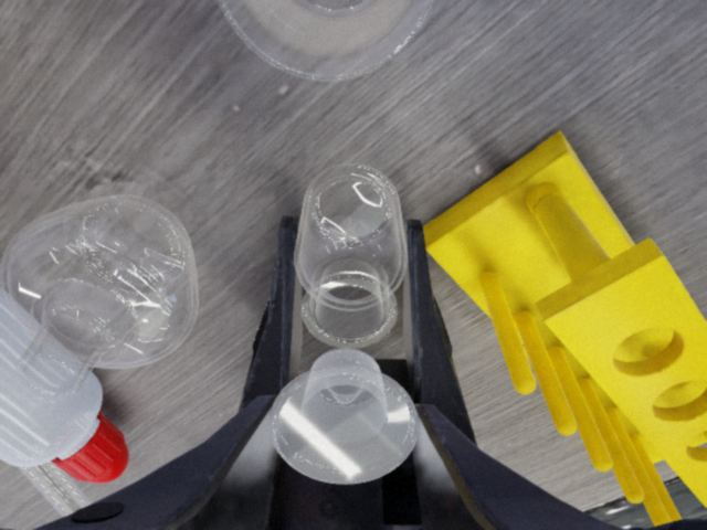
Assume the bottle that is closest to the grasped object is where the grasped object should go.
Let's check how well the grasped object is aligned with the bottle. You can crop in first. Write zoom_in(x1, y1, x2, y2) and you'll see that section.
zoom_in(210, 240, 440, 470)
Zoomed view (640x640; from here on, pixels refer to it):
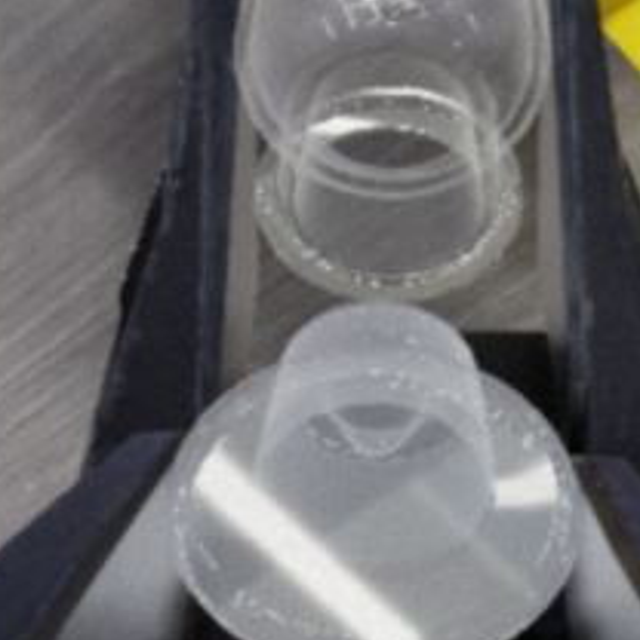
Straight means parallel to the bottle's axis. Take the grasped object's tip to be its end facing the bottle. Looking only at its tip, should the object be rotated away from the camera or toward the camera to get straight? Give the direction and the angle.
Toward the camera, 9.3°
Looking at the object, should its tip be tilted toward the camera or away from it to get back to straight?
toward
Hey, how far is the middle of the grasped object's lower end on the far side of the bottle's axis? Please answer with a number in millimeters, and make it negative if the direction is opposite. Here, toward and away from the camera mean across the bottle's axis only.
-0.4
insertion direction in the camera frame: [0.01, -0.57, 0.82]
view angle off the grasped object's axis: 38.0°
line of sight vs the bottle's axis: 40.4°
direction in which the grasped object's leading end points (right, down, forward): [0.01, -0.43, 0.90]
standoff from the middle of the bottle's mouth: 29.1 mm
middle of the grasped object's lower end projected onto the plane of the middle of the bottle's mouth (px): x=382, y=206
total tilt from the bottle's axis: 9.3°
